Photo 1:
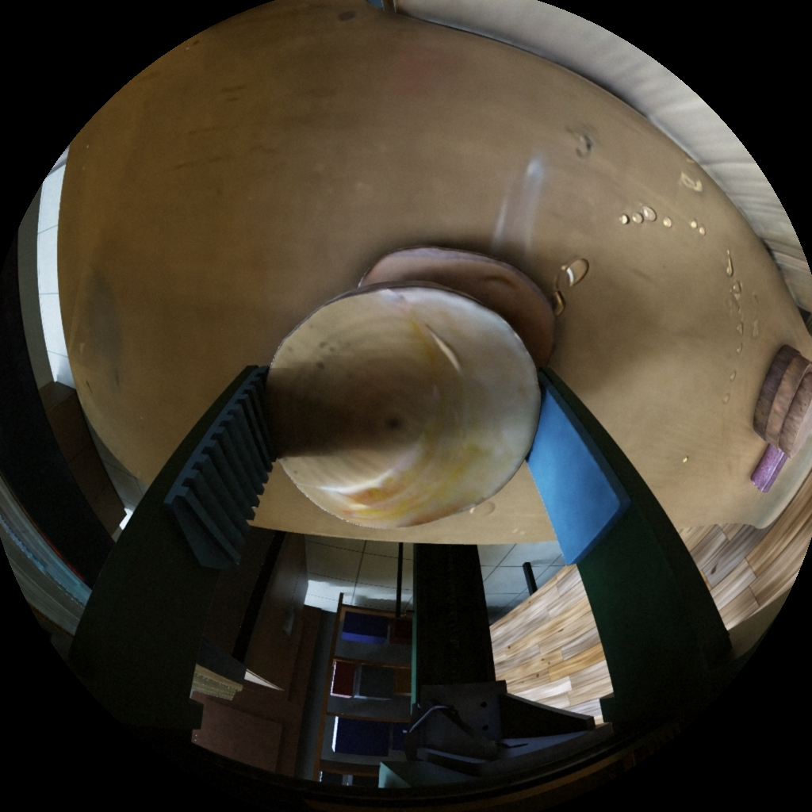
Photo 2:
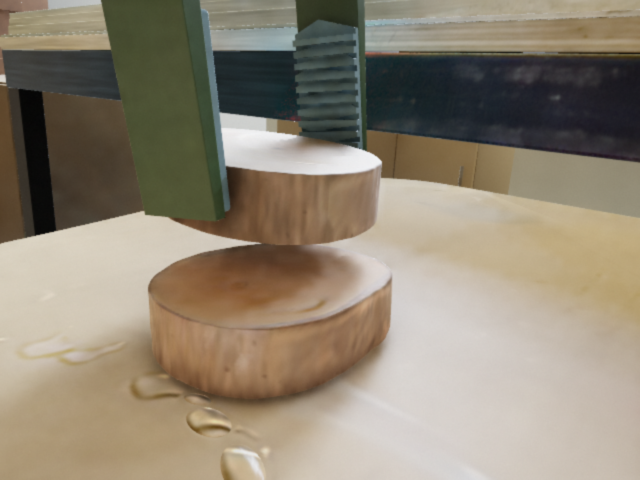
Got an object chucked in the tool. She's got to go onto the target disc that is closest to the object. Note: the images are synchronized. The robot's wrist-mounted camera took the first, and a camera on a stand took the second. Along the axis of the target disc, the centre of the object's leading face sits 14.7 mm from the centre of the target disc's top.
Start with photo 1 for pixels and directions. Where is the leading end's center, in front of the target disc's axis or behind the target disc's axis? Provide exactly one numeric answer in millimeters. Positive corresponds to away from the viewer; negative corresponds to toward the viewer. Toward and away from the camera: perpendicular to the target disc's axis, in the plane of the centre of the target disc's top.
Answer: +13.8
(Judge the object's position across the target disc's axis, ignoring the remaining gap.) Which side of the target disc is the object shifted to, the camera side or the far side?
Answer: The far side, 13.8 mm.
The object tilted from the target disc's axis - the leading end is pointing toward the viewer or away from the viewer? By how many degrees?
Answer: Away, 4°
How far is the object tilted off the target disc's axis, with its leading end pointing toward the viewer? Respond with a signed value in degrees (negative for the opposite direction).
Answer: -4
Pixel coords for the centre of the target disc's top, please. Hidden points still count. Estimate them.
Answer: x=458, y=333
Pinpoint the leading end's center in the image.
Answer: x=402, y=401
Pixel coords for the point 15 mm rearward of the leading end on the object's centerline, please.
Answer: x=400, y=424
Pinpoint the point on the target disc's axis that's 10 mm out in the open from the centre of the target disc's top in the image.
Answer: x=463, y=342
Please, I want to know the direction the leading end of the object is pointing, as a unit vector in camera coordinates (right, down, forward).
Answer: [0.03, -0.42, 0.91]
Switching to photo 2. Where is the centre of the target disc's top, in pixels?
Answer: x=278, y=276
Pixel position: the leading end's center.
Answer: x=264, y=205
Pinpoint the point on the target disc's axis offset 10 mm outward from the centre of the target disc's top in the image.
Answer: x=279, y=242
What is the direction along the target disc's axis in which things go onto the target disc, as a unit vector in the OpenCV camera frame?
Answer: [-0.05, 0.96, 0.29]
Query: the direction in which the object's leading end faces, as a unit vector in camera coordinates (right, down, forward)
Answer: [-0.12, 0.94, 0.32]
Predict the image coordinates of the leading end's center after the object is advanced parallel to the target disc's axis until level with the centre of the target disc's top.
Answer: x=263, y=249
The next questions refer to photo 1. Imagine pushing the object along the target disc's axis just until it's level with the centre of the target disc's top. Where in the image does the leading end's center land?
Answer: x=404, y=381
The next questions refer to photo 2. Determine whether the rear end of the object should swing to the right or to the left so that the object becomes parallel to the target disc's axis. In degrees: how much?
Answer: Left, 4°
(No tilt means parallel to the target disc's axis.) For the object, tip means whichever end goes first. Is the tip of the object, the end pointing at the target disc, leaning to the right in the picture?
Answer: No
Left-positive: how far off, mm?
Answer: 4.8 mm
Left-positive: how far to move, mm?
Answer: -4.8 mm
